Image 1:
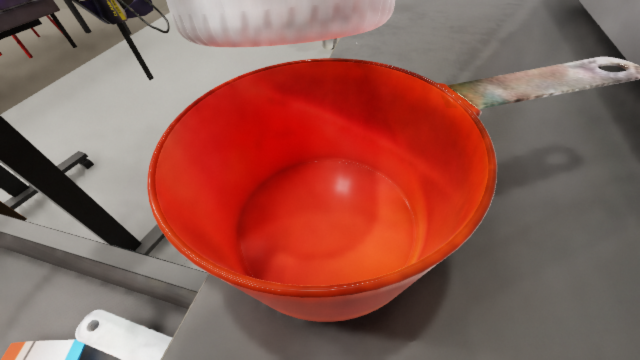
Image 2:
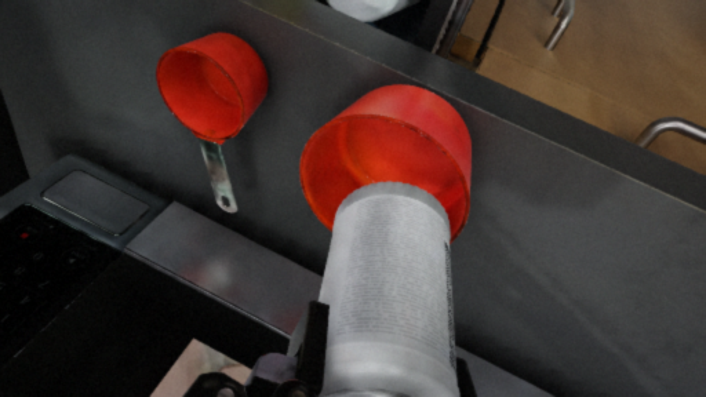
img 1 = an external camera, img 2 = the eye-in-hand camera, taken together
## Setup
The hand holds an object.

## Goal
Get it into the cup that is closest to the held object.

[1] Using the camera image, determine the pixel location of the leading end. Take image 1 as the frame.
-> [288, 30]
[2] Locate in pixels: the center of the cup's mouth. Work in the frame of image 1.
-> [317, 133]
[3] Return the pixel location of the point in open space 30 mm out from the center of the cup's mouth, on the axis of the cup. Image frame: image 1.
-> [305, 20]
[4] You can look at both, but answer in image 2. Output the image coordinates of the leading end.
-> [391, 221]
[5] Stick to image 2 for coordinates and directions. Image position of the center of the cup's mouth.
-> [379, 194]
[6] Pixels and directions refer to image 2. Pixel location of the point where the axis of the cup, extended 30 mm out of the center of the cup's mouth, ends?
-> [359, 232]
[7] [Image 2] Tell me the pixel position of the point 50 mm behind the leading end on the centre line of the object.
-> [384, 310]
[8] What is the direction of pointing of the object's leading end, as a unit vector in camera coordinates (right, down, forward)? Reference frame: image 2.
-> [0.12, -0.64, 0.76]
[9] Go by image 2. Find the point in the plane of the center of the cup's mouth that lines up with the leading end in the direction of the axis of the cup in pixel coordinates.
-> [405, 192]
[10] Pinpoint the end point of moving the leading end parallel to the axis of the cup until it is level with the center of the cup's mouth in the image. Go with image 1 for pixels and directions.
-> [299, 107]
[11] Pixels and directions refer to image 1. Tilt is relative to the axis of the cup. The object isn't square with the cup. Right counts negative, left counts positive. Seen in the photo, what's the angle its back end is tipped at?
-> -2°
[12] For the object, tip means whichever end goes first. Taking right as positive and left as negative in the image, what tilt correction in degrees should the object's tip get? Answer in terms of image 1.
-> 2°
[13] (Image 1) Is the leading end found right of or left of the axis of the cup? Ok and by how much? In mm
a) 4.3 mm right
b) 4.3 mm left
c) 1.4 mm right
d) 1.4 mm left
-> b
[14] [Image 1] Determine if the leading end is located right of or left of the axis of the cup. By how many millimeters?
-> left, 4.3 mm
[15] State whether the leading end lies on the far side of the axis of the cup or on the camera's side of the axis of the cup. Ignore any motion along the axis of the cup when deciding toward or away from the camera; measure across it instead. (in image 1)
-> far side
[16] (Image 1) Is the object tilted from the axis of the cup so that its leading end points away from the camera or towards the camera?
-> towards
